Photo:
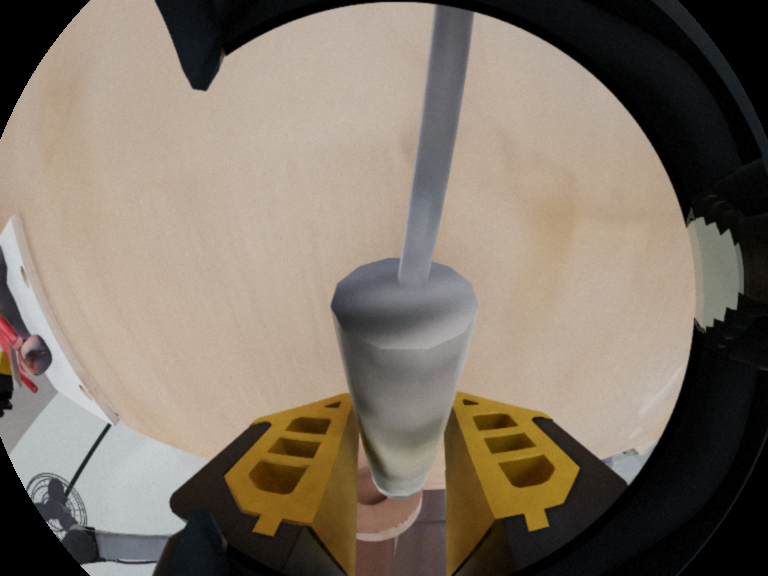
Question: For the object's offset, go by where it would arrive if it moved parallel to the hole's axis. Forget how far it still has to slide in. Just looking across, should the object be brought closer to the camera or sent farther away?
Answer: farther away

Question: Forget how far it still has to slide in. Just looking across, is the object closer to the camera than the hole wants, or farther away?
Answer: closer

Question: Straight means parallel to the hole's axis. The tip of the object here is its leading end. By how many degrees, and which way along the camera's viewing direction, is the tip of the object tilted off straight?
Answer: 10° away from the camera

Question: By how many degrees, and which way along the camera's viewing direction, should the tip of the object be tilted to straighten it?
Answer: 10° toward the camera

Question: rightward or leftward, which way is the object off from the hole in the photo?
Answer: rightward

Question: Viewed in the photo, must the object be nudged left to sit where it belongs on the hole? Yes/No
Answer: Yes
